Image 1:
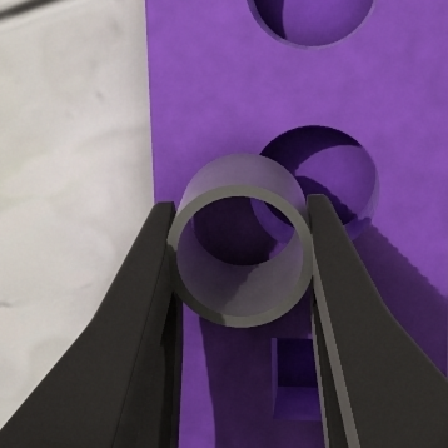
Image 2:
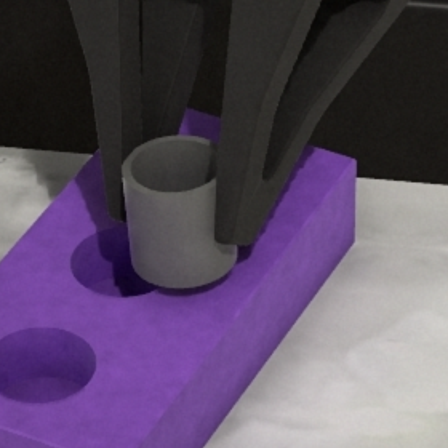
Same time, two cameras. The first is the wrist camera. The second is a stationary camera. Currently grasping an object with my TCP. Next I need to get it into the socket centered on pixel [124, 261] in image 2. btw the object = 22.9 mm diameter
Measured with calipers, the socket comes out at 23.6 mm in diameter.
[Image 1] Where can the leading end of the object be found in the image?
(243, 215)
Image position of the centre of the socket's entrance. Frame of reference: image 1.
(313, 189)
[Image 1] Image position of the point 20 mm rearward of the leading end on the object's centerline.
(240, 249)
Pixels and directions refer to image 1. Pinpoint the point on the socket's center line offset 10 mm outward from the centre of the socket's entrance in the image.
(312, 202)
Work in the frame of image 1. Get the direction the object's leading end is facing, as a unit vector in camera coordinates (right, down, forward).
[0.06, -0.21, 0.98]
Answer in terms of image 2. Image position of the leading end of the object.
(184, 256)
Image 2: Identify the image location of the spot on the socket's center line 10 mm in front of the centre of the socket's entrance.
(123, 226)
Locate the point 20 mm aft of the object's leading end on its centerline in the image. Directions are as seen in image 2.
(177, 181)
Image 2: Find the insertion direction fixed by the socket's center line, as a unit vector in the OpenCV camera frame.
[-0.04, 0.78, 0.63]
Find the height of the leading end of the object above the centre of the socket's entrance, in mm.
3.2 mm
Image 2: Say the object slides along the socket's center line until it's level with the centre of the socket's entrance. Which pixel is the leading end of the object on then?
(184, 267)
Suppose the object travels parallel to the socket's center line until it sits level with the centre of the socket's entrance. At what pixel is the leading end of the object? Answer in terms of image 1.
(245, 210)
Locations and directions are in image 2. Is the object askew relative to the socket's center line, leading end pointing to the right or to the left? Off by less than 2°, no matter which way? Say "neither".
Right
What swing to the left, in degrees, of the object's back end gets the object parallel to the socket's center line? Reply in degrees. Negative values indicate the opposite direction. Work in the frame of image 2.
-3.1
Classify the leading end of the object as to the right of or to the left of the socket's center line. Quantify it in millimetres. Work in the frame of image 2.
Right, 13.0 mm
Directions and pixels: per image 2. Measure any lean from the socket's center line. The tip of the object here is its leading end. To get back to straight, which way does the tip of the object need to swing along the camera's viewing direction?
Away from the camera
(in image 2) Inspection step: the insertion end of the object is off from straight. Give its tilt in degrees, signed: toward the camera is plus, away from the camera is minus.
3.7°
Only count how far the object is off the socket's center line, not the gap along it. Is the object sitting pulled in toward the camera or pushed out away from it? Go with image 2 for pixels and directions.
Pulled in toward the camera, 2.7 mm.
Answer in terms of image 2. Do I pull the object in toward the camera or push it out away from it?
Push it out away from the camera, 2.7 mm.
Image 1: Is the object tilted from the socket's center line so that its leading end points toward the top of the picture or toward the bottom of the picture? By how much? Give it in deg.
Up, 1.5°
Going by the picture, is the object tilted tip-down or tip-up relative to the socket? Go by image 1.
tip-up
